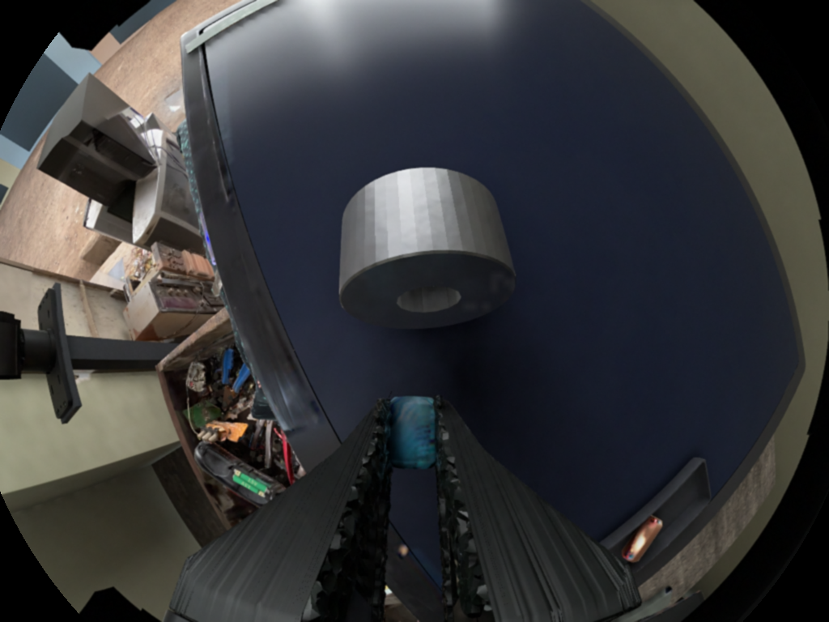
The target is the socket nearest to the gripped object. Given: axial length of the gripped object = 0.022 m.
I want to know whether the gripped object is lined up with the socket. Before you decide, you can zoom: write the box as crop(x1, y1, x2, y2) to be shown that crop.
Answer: crop(300, 260, 600, 560)
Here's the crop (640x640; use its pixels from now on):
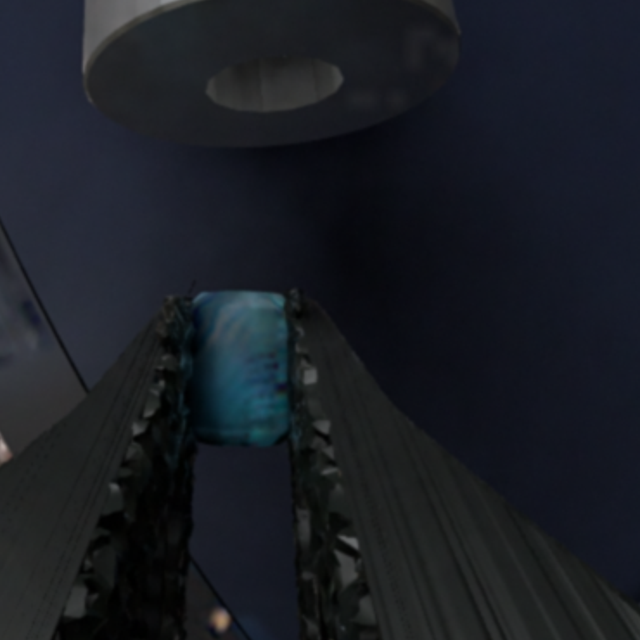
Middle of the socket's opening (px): [274, 86]
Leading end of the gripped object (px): [241, 295]
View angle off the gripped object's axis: 84.4°
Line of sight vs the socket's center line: 66.5°
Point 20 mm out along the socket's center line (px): [288, 215]
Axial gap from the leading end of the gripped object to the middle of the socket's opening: 30 mm
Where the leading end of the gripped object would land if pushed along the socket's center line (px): [227, 108]
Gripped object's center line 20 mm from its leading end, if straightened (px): [252, 428]

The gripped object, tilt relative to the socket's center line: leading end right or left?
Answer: Right

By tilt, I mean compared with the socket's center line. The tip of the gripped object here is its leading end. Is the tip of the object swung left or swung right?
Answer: It's swung right.

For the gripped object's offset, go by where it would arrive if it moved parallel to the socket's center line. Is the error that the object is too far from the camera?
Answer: Yes

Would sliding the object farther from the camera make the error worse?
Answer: Yes
